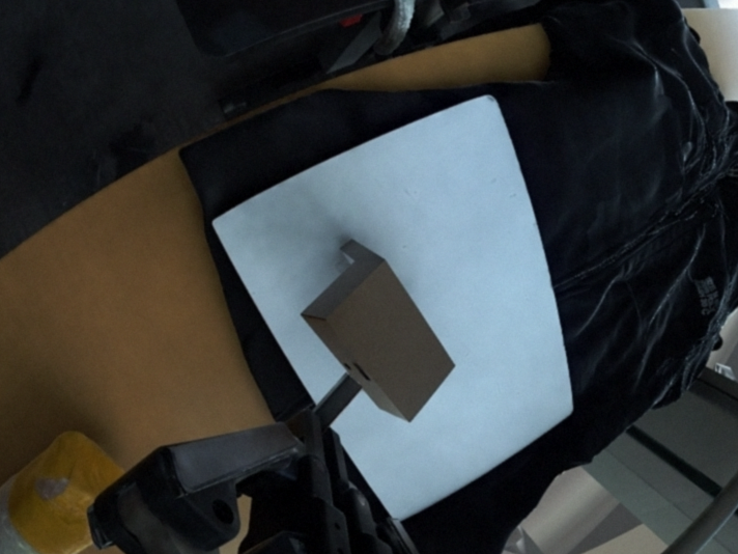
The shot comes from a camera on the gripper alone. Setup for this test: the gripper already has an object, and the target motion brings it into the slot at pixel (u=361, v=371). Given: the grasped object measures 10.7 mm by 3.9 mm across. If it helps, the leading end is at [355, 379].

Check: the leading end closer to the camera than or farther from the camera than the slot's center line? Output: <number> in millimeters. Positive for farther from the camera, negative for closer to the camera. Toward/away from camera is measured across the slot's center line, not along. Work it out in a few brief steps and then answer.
Leading end at [355, 379], slot at [361, 371]
Gap along the axis ≈ 5.8 mm
Pushed straight in, it lands at [363, 370]
Its miss has a component of 2.5 px closer to the camera
Scale that way ≈ 0.52 px/mm
Offset = 2.5 / 0.52 = 4.8 mm
Answer: -4.8

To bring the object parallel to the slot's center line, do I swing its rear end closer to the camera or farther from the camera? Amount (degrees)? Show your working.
If it were straight, the object would be seen about 77° from end-on
It's seen about 77° from end-on
Its rear end leans 77 - 77 = 0°
Answer: 0°

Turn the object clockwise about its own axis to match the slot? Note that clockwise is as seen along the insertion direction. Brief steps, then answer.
Across its leading end, its midline runs from [346, 371] to [364, 386]
Matched to the slot, that would run from [348, 371] to [361, 386]
So it's rolled about 32° counterclockwise
Answer: Yes

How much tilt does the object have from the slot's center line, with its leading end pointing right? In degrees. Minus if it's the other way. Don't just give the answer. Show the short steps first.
Leading end at [355, 379]
20 mm back along its center line: [326, 411]
If it were straight, that would be at [325, 410]
The difference has a component of 1.2 px right
At about 2.23 px/mm, that's 1.2 / 2.23 = 0.5 mm
Its rear end leans asin(0.5 / 20) = 1° that way, so its leading end points left
Answer: -1

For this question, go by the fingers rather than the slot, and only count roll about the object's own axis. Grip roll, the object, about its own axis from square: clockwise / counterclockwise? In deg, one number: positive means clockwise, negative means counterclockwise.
-27

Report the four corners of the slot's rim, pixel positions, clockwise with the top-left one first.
[350, 361], [357, 363], [372, 381], [365, 379]

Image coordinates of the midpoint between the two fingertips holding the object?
[305, 433]

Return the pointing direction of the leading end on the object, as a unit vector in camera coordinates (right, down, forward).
[0.63, -0.67, 0.39]

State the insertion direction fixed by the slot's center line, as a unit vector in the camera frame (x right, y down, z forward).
[0.65, -0.66, 0.38]

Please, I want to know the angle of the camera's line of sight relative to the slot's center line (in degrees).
76

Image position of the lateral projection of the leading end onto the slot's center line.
[353, 380]
